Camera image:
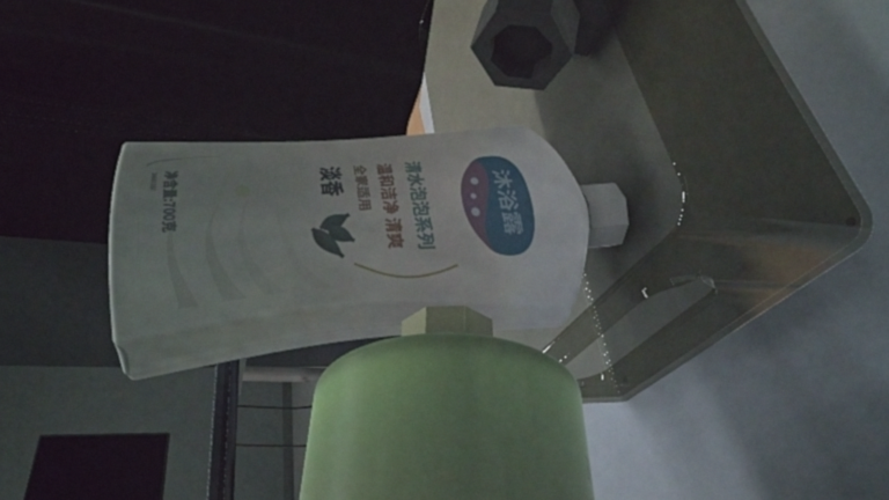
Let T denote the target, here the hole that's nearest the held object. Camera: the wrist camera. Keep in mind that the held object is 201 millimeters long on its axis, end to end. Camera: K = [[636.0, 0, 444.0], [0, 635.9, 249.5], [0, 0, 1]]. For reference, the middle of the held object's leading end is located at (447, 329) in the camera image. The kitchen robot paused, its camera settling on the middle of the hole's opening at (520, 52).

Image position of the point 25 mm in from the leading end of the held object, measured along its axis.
(447, 402)
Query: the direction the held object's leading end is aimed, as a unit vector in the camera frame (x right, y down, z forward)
[0.01, -0.79, 0.61]
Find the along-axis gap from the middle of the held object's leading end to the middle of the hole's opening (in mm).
160.9 mm
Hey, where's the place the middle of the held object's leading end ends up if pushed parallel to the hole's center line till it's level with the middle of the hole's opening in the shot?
(520, 38)
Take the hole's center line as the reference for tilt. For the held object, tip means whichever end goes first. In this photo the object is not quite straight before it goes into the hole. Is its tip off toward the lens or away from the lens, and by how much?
Away from the lens, 2°
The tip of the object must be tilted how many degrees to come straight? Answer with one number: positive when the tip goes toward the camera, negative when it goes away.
+2°
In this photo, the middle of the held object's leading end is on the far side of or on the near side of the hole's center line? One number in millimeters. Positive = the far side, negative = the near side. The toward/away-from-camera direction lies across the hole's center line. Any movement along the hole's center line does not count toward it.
-7.5
